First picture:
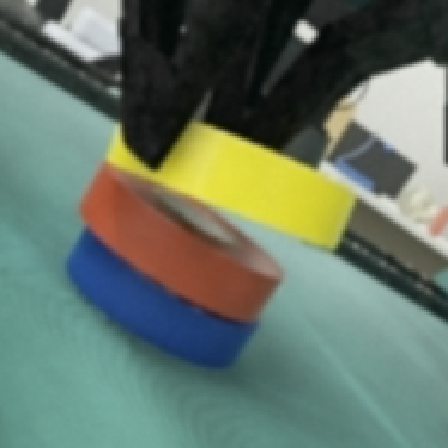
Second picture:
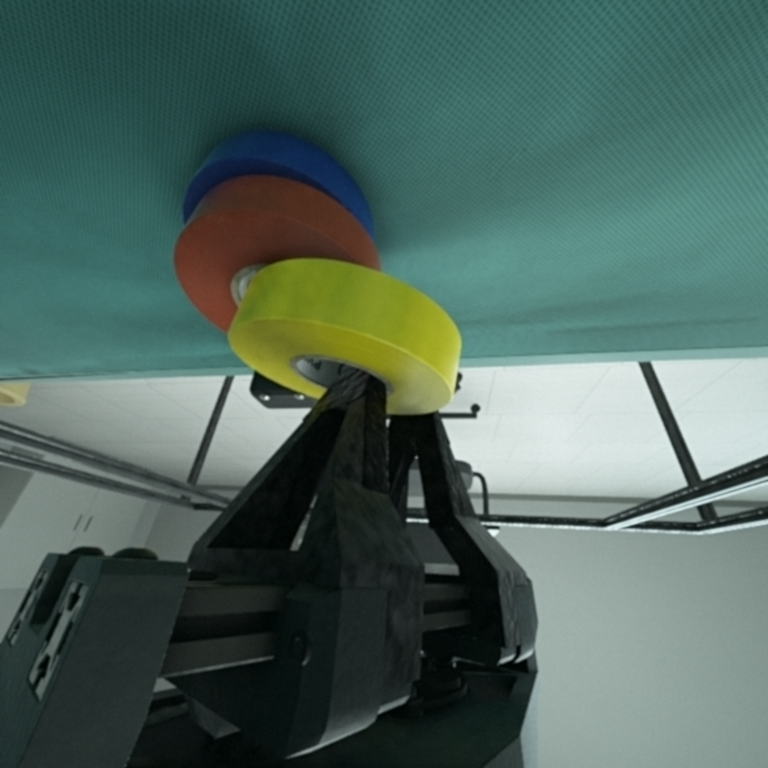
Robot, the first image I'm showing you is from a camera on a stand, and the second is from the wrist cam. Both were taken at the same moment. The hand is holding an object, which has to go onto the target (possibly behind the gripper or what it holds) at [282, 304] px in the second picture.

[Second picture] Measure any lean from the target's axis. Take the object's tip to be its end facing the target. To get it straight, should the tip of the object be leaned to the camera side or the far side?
Lean it 13° to the far side.

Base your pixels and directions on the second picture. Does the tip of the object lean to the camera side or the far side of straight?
It leans to the camera side, by 13°.

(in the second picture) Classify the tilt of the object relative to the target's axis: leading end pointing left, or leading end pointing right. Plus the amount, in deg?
5° right

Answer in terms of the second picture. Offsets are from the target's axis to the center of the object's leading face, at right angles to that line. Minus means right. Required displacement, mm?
28 mm

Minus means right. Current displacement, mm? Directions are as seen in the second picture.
-28 mm
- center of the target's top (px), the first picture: [198, 217]
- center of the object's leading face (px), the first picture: [222, 207]
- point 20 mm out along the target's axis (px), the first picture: [228, 168]
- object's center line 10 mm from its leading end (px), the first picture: [233, 177]
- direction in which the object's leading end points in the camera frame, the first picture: [-0.36, 0.91, 0.23]
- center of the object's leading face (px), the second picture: [355, 332]
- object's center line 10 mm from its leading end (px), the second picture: [348, 356]
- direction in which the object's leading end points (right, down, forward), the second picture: [0.22, -0.92, 0.32]
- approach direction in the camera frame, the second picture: [0.07, -0.86, 0.50]
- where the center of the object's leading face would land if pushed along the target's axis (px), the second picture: [358, 309]
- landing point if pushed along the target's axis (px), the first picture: [203, 237]

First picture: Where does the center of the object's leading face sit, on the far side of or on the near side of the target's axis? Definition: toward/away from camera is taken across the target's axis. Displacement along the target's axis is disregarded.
near side

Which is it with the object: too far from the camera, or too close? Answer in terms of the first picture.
Too close to the camera, 29 mm.
